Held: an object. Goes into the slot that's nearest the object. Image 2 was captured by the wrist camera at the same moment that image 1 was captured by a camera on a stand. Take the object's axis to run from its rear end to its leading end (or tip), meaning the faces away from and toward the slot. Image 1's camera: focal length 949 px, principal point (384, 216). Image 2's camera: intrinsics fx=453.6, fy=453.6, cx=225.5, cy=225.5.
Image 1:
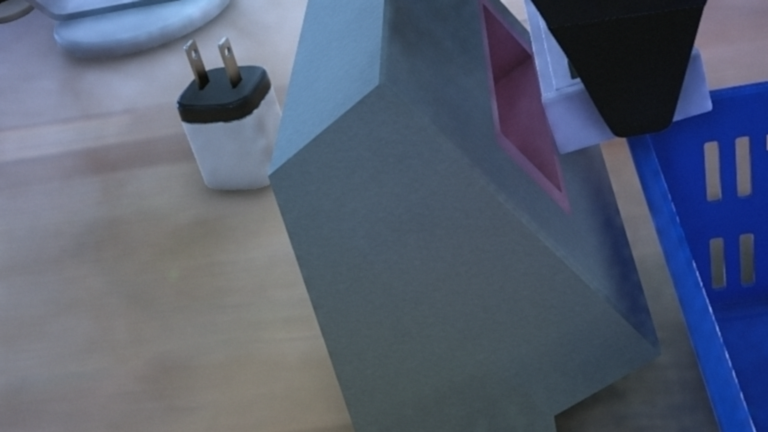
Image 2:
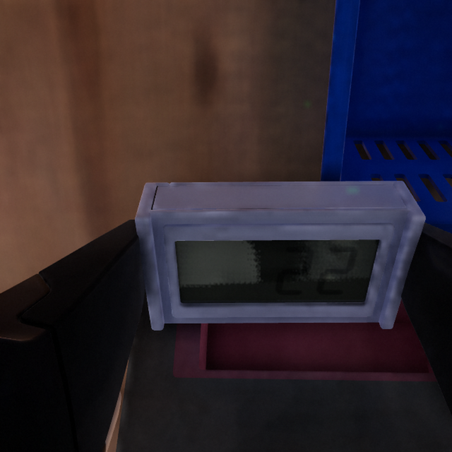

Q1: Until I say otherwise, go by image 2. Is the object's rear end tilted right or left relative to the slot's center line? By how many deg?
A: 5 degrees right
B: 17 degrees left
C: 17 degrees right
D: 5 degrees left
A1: D
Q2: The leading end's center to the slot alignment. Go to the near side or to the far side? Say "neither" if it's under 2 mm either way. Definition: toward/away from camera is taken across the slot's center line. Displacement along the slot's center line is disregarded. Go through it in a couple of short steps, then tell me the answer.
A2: Image 2: leading end at (269, 308), slot at (324, 331)
Image 1: leading end at (538, 63), slot at (518, 88)
Let g be the gap along the axis, d the offset away from image 2's camera, and s the offset to the right in image 2
s ≈ -14.7 mm
In image 2 it looks -0.6 mm out along the axis: 0.37 g + 0.92 d + 0.15 s = -0.6
In image 1 it looks 7.4 mm out along the axis: 0.97 g + 0.04 d - 0.23 s = 7.4
Solving: g = 4.1 mm, d = 0.1 mm
So: neither
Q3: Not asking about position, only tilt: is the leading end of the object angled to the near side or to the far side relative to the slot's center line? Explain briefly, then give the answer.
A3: Leading end at (269, 308)
30 mm back along its center line: (276, 210)
If it were straight, that would be at (276, 250)
The difference has a component of 44.6 px to the far side
At about 4.11 px/mm, that's 44.6 / 4.11 = 10.9 mm
Its rear end leans asin(10.9 / 30) = 21° that way, so its leading end points to the near side
So: Near side
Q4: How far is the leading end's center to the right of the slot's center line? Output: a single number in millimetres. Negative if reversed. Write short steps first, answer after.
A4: Leading end at (269, 308), slot at (324, 331)
Gap along the axis ≈ 4.0 mm
Pushed straight in, it lands at (269, 314)
Its miss has a component of 58.3 px left
Scale that way ≈ 3.95 px/mm
Offset = 58.3 / 3.95 = 14.8 mm
So: -14.8
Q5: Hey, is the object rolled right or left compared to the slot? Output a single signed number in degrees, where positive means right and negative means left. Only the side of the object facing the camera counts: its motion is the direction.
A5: 2
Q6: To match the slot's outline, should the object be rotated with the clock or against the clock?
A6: with
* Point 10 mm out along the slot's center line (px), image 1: (553, 61)
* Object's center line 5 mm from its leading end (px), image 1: (558, 56)
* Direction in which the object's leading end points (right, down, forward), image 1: [-0.93, 0.27, 0.25]
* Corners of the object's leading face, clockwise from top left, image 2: (158, 289), (376, 287), (393, 330), (151, 331)
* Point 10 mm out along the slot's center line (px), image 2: (330, 317)
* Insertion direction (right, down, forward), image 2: [0.04, 0.54, 0.84]
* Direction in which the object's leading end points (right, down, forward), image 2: [0.01, 0.81, 0.58]
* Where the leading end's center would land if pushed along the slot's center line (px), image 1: (524, 73)
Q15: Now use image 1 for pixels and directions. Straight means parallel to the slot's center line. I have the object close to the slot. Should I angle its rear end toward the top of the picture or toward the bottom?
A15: Top
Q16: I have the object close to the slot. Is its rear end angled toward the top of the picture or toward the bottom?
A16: Bottom
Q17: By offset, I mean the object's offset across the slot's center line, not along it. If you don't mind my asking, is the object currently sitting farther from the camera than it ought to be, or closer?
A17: farther
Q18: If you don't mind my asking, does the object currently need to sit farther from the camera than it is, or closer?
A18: closer
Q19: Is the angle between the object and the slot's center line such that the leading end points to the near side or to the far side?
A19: Near side
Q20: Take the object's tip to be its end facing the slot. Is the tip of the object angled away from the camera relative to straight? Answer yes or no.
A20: no
